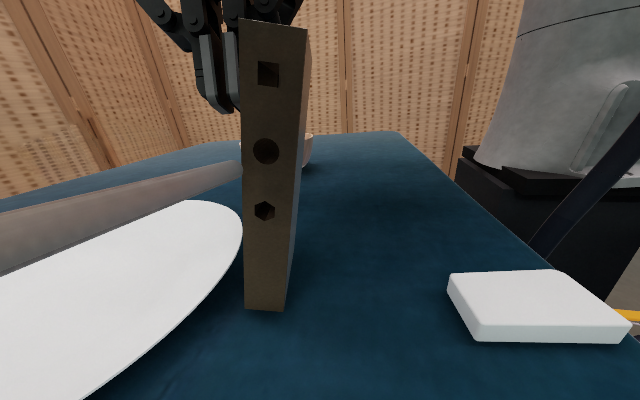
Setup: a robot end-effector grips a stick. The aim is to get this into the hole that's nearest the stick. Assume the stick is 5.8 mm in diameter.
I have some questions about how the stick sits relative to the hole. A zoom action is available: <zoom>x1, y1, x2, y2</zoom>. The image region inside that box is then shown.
<zoom>170, 80, 310, 220</zoom>
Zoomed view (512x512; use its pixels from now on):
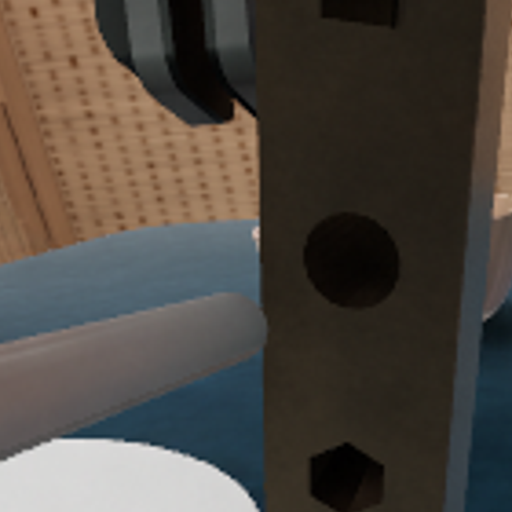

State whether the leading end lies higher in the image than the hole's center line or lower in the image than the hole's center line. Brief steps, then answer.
Leading end at (238, 325), hole at (352, 262)
Gap along the axis ≈ 14.1 mm
Pushed straight in, it lands at (287, 287)
Its miss has a component of 25.1 px toward the bottom of the picture
Scale that way ≈ 9.76 px/mm
Offset = 25.1 / 9.76 = 2.6 mm
Answer: Lower

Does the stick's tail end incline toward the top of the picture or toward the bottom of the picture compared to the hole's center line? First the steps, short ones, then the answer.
Leading end at (238, 325)
20 mm back along its center line: (96, 370)
If it were straight, that would be at (127, 412)
The difference has a component of 41.0 px toward the top of the picture
At about 15.2 px/mm, that's 41.0 / 15.2 = 2.7 mm
Its tail end leans asin(2.7 / 20) = 8° that way, so its leading end points toward the bottom of the picture
Answer: Up

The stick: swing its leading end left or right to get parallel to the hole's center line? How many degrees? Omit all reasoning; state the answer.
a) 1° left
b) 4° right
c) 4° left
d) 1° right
c
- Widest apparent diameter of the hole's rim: 101 px
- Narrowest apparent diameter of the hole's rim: 91 px
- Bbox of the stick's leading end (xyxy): [205, 290, 271, 358]
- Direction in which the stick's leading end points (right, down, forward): [0.07, -0.28, 0.96]
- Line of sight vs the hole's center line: 18°
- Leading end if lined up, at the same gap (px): (315, 295)
